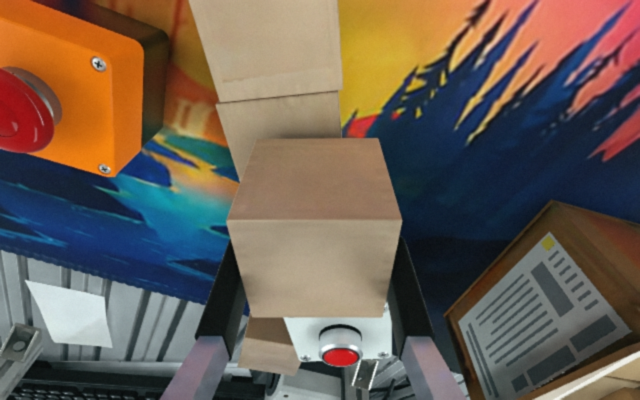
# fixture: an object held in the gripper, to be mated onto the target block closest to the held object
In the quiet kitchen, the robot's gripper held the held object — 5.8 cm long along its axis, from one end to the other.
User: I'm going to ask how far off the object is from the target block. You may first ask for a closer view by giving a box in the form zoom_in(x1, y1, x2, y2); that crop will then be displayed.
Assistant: zoom_in(120, 20, 420, 320)
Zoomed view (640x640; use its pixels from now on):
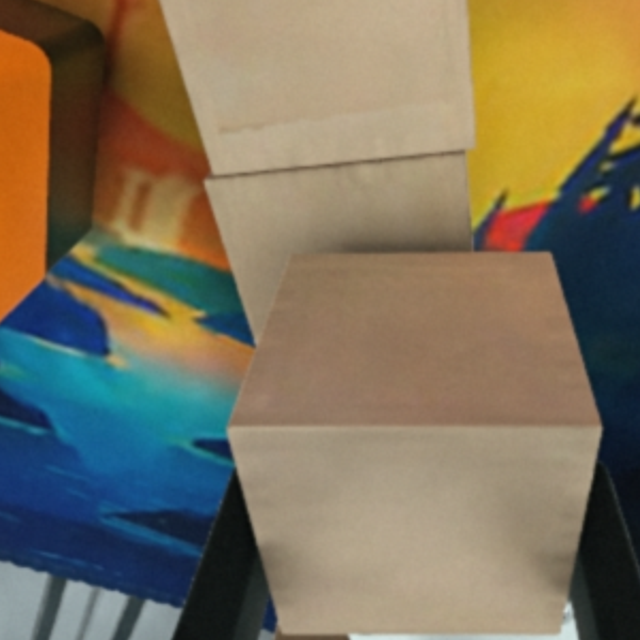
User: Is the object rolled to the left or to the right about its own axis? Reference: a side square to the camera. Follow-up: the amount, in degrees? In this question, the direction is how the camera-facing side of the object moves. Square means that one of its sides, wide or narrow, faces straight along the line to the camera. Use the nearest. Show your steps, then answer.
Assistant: Across its leading end, its midline runs from (305, 358) to (539, 356)
Square to the camera, that would run from (305, 354) to (538, 360)
So it's rolled about 2° to the left
Answer: left, 2 deg
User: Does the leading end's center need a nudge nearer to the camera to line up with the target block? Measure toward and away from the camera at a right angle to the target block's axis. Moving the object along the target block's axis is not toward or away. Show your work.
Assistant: Leading end at (422, 357), target block at (354, 285)
Gap along the axis ≈ 6.8 mm
Pushed straight on, it lands at (423, 342)
Its miss has a component of 47.0 px further from the camera
Scale that way ≈ 3.41 px/mm
Offset = 47.0 / 3.41 = 13.8 mm
Answer: yes
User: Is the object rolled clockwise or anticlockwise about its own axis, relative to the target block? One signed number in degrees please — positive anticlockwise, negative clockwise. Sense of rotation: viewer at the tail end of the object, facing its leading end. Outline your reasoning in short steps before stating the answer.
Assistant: Across its leading end, its midline runs from (305, 358) to (539, 356)
Matched to the target block, that would run from (307, 367) to (539, 347)
So it's rolled about 6° clockwise
Answer: -6
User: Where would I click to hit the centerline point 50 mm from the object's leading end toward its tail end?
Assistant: (418, 511)
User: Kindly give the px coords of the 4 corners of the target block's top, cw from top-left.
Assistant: (200, 179), (466, 151), (483, 373), (268, 389)
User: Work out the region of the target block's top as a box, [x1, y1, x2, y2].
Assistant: [200, 151, 483, 389]
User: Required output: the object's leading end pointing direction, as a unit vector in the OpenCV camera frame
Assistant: [0.01, -0.62, 0.78]
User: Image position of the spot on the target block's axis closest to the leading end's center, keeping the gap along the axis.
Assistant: (351, 299)
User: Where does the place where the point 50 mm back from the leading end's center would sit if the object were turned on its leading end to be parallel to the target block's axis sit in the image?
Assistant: (413, 507)
